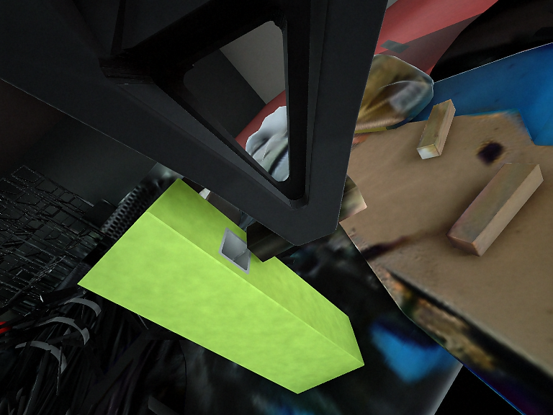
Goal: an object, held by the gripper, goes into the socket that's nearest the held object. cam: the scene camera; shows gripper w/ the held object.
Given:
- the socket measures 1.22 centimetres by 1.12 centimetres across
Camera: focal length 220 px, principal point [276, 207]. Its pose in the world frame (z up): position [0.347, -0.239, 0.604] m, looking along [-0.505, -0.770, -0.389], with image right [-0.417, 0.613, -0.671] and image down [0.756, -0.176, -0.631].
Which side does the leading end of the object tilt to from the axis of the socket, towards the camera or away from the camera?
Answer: Towards
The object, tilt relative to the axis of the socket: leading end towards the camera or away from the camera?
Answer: Towards
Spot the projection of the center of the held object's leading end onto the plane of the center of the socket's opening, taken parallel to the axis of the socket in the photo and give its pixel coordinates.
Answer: [247, 250]
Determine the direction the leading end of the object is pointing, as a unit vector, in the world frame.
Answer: [0.61, -0.77, 0.17]
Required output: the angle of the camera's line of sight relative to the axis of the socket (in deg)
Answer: 57°
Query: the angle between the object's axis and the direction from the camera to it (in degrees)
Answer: 68°
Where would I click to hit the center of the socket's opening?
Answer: [236, 249]
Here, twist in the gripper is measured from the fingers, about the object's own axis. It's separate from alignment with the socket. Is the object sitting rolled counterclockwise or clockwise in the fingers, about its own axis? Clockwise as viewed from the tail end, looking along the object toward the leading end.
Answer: Counterclockwise
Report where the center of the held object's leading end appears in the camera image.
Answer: [254, 244]
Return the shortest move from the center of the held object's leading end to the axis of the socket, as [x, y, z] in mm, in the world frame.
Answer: [3.0, 2.2, 4.6]
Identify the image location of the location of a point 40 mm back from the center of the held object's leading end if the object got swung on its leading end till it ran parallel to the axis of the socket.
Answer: [345, 174]
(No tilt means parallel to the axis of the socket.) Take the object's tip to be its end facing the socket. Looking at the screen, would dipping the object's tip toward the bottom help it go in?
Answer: Yes
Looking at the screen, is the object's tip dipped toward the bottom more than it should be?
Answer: No
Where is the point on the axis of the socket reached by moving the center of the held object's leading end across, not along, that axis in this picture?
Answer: [243, 244]
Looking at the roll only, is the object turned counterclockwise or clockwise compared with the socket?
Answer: Counterclockwise
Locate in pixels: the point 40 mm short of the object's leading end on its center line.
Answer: [354, 189]
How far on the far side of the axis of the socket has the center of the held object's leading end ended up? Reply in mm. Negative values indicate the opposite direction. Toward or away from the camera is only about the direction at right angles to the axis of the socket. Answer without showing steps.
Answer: 5.4
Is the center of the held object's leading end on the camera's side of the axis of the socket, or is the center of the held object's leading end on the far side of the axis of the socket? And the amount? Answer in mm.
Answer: Far side, 5.4 mm
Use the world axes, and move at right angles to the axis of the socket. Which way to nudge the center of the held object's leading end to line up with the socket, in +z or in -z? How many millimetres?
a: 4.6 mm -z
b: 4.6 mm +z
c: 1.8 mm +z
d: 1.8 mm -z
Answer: b
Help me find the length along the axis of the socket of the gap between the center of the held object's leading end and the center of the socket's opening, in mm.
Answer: 3.5 mm
